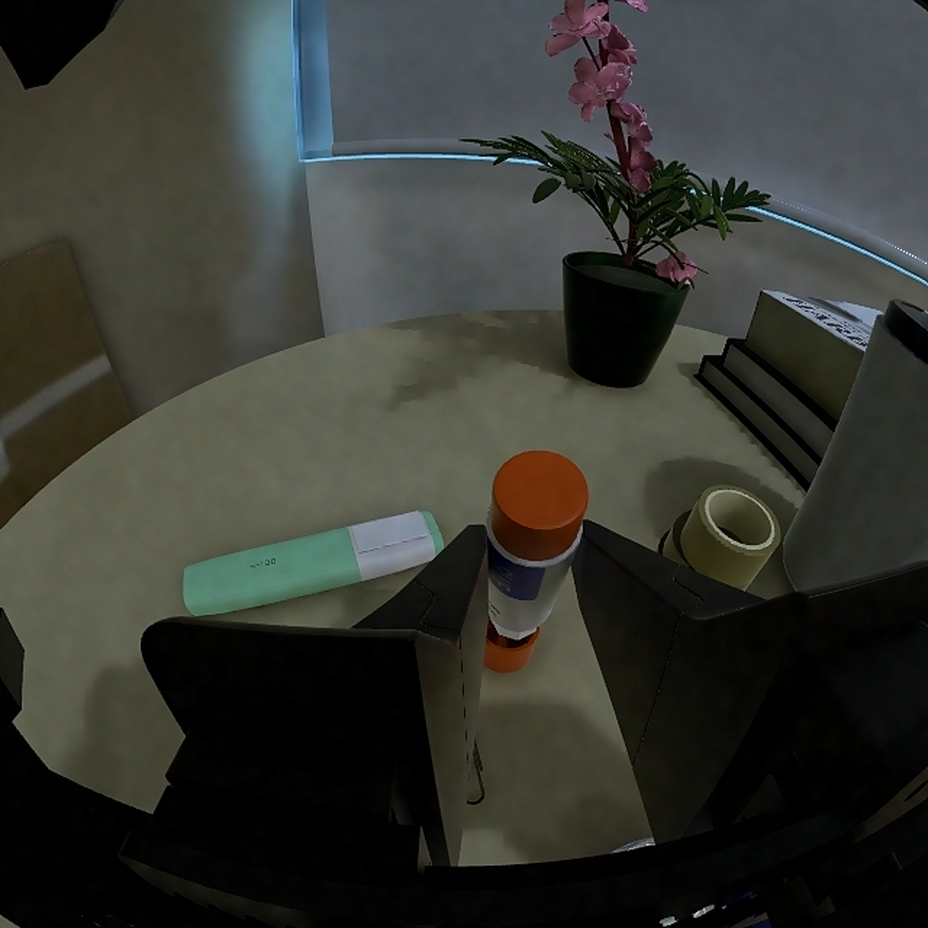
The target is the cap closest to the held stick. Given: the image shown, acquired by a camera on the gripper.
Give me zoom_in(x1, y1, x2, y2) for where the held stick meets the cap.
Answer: zoom_in(380, 450, 640, 710)
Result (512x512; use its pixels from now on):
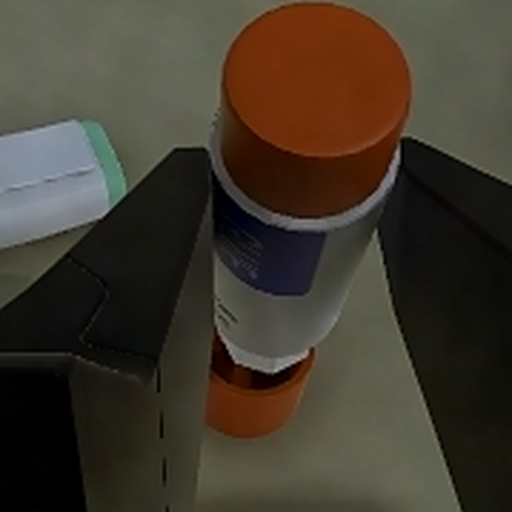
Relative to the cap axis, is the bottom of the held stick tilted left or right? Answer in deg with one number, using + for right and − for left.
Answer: 1
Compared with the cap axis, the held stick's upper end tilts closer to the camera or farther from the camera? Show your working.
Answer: If it were straight, the held stick would be seen about 31° from end-on
It's seen about 18° from end-on
Its upper end leans 31 - 18 = 13° closer to the camera, so its bottom points farther from the camera
Final answer: closer
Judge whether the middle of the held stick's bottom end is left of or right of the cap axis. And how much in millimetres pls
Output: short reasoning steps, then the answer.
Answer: Bottom at (267, 326), cap at (254, 344)
Gap along the axis ≈ 6.4 mm
Pushed straight in, it lands at (263, 345)
Its miss has a component of 8.5 px right
Scale that way ≈ 5.72 px/mm
Offset = 8.5 / 5.72 = 1.5 mm
Final answer: 1.5 mm right
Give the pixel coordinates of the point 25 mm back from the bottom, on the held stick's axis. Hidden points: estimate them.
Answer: (278, 275)
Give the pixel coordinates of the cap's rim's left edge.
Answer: (203, 333)
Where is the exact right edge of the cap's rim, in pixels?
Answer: (306, 355)
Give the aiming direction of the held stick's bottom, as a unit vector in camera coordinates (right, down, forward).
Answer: [0.04, 0.59, 0.80]
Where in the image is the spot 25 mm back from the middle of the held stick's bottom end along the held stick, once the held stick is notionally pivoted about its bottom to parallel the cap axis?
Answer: (288, 241)
